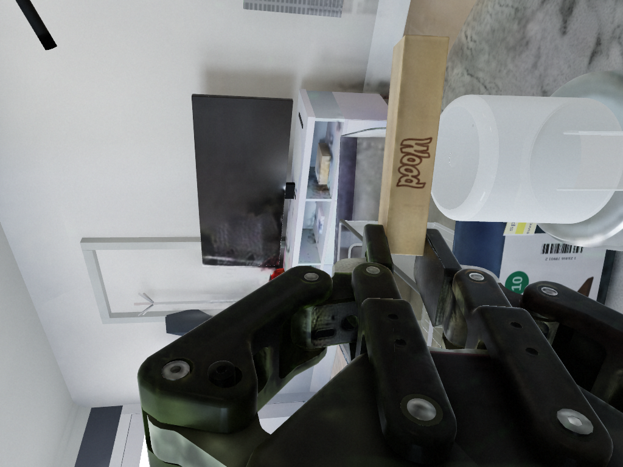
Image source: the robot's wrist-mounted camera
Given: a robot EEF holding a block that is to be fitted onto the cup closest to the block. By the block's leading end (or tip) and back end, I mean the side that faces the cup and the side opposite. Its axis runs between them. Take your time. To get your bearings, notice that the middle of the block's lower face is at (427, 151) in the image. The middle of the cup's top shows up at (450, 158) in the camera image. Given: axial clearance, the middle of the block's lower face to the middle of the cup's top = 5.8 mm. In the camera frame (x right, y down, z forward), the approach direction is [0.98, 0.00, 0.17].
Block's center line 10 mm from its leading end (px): (400, 149)
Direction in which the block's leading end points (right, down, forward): [1.00, 0.05, -0.02]
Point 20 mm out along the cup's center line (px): (398, 157)
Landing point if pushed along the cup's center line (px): (442, 151)
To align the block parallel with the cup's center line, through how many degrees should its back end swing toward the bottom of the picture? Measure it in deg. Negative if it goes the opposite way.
+0.9
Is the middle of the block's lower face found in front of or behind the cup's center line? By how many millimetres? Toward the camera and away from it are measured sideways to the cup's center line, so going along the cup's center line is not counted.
7.0 mm behind
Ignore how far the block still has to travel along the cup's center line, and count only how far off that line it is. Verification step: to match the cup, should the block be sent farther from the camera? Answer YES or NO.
NO
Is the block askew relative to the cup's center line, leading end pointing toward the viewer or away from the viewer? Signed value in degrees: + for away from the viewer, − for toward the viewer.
-11.4
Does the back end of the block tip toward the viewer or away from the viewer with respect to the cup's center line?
Away
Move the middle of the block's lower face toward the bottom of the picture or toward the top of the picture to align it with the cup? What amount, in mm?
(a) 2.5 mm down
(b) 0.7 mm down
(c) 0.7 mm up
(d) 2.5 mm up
a
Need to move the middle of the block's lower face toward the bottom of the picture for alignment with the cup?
Yes
